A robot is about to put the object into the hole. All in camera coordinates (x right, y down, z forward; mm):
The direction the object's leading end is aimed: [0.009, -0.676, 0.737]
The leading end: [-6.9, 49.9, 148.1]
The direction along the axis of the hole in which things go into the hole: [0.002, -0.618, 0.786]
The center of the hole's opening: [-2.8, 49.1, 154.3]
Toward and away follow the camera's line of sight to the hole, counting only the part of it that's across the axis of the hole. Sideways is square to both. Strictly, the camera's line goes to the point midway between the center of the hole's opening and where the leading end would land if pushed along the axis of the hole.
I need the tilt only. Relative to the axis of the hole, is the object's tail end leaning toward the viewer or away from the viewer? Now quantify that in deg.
4 deg away
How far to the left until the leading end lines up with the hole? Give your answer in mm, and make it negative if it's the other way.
-4.2
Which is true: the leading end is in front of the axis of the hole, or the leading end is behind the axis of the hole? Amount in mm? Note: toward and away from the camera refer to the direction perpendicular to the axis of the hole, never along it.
3.1 mm in front
